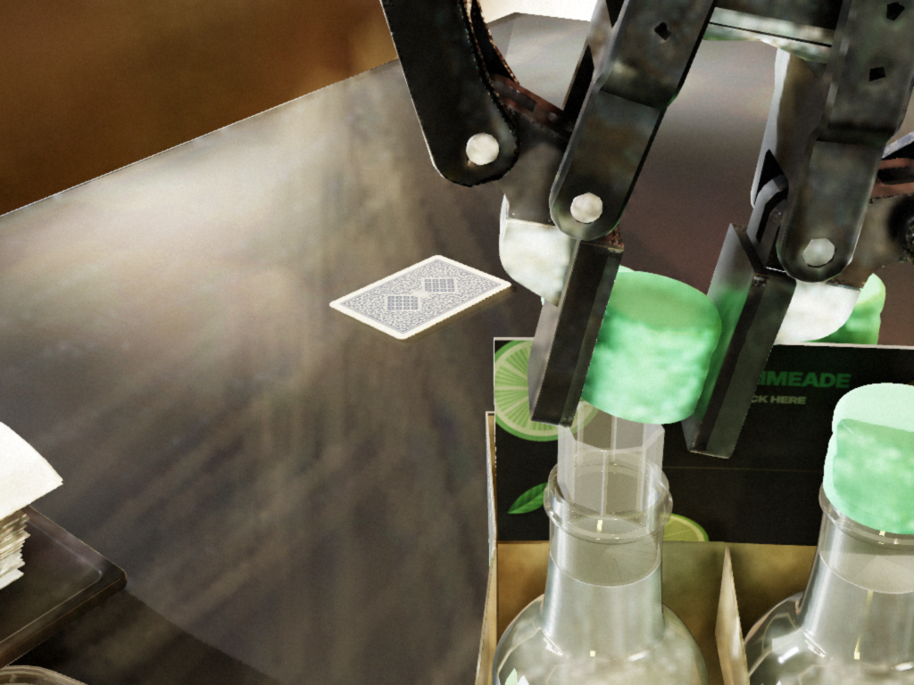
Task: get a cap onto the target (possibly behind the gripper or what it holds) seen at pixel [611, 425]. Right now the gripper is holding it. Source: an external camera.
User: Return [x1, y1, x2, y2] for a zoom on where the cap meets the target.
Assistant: [540, 280, 770, 510]
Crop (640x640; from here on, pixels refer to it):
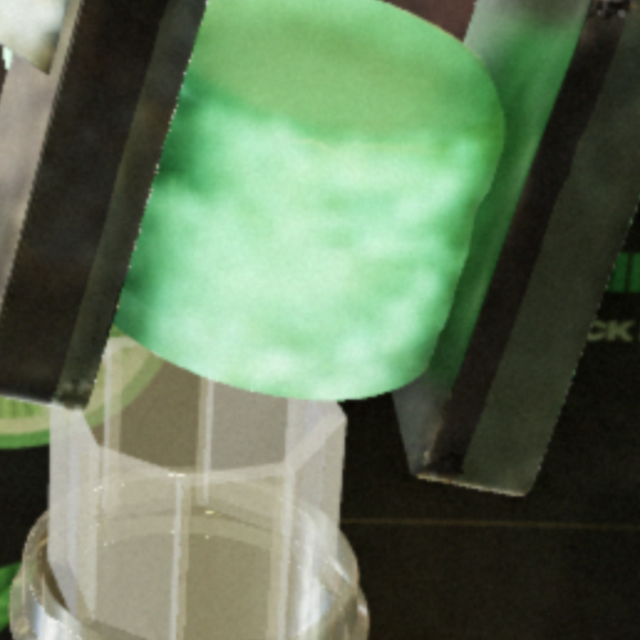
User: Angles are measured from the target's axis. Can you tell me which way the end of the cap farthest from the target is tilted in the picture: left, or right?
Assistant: Right
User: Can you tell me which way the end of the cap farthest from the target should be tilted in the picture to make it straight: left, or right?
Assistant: Left
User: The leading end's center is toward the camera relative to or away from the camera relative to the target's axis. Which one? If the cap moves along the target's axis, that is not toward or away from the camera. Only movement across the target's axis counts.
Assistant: toward
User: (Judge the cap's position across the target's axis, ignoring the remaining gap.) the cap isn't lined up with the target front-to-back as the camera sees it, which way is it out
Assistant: forward, toward the camera
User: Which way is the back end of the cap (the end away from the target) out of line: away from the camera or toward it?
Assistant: Away from the camera
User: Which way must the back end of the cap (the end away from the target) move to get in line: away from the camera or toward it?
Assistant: Toward it
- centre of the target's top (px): (197, 403)
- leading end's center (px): (254, 296)
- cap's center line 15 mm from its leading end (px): (311, 103)
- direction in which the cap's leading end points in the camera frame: [-0.17, 0.86, 0.48]
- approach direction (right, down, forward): [0.03, 0.87, 0.49]
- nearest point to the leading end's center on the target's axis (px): (202, 283)
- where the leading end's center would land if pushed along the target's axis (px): (247, 416)
